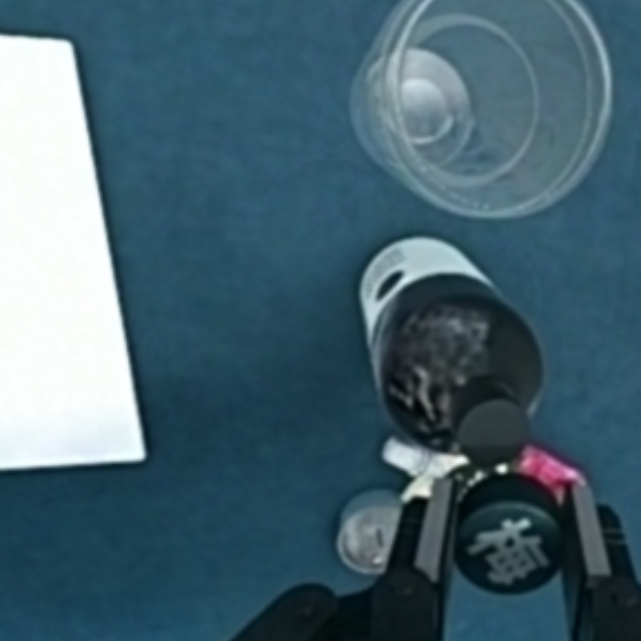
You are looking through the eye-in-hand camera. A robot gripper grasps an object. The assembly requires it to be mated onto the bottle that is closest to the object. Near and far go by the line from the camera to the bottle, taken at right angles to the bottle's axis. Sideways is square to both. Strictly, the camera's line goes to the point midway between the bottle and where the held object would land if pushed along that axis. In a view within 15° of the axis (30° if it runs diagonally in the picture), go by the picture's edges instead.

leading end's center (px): [509, 517]
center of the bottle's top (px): [494, 434]
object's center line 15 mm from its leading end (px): [509, 552]
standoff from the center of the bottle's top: 28 mm
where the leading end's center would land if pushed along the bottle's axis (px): [485, 466]
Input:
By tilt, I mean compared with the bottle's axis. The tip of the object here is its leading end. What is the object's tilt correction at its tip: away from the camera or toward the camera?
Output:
The tip needs 6° toward the camera.
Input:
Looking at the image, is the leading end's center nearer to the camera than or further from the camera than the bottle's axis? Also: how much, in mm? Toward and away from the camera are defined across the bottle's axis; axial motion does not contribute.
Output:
further, 9 mm
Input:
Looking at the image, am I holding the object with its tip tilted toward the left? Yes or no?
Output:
No
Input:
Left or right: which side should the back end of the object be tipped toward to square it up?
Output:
Right
